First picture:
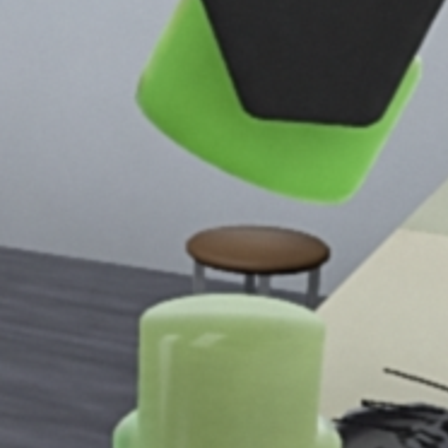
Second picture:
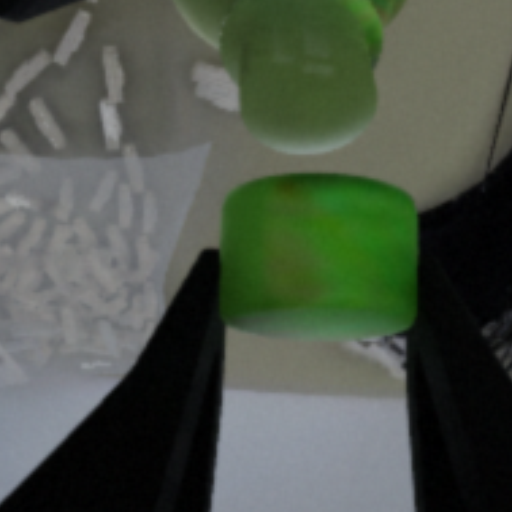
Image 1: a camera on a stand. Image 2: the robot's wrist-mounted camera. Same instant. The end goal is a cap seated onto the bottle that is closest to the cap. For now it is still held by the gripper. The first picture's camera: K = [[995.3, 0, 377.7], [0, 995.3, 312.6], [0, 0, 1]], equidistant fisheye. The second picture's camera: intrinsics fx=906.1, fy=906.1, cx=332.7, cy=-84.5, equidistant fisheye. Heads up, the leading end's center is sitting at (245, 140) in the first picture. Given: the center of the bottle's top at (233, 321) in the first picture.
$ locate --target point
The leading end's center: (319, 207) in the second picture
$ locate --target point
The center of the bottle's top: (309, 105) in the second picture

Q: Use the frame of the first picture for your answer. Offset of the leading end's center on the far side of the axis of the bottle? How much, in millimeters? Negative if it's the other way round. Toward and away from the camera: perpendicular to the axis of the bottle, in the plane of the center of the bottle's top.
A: -0.2

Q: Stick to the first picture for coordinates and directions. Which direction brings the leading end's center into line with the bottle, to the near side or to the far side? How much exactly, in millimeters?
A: Far side, 0.2 mm

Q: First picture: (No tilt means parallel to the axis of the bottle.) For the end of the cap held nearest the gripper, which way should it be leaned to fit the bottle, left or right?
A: left

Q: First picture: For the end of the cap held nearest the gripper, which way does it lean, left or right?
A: right

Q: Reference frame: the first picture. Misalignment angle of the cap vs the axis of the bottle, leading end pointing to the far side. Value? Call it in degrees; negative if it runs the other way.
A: 8.3

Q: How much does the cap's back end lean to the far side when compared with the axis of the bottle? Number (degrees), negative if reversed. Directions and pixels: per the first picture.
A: -8.3

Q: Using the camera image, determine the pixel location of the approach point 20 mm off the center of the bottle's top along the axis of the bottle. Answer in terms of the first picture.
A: (240, 169)

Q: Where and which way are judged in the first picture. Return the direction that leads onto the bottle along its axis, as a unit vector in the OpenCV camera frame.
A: [-0.09, 0.94, 0.32]

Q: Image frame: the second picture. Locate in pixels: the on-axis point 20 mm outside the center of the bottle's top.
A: (318, 188)

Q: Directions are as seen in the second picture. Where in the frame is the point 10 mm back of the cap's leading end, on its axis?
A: (318, 268)

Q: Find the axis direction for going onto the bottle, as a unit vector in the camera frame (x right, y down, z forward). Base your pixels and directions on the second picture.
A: [-0.09, -0.49, 0.87]

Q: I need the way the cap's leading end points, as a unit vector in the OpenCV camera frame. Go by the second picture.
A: [0.01, -0.79, 0.61]

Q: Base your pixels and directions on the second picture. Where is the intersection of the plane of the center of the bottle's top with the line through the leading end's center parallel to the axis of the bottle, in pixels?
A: (308, 107)

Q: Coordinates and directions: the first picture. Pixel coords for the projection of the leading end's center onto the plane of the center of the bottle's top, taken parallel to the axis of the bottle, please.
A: (236, 322)
